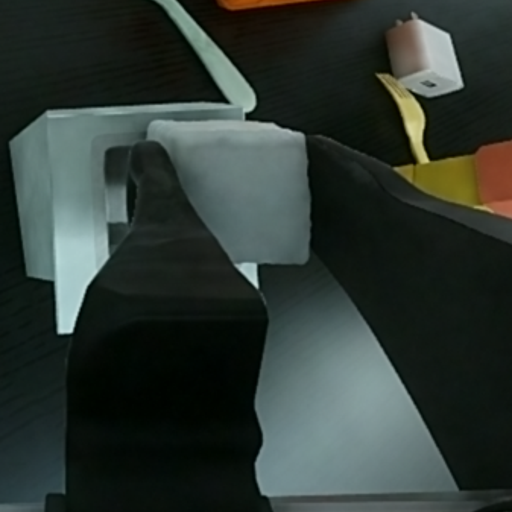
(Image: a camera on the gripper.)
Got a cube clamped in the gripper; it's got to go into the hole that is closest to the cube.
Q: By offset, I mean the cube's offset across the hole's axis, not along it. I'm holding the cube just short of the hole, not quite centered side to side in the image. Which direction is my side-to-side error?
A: Rightward.
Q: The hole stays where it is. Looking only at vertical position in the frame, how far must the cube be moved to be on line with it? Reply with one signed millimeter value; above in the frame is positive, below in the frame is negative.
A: -8.9 mm
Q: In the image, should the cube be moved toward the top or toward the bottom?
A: Bottom
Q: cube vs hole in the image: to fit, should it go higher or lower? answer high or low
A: low
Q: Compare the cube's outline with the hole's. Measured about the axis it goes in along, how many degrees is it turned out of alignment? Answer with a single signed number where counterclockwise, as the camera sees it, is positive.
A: -3 degrees
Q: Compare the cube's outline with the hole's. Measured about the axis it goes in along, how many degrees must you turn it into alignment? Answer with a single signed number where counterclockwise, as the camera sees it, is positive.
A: +3 degrees
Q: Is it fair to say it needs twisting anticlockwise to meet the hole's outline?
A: Yes
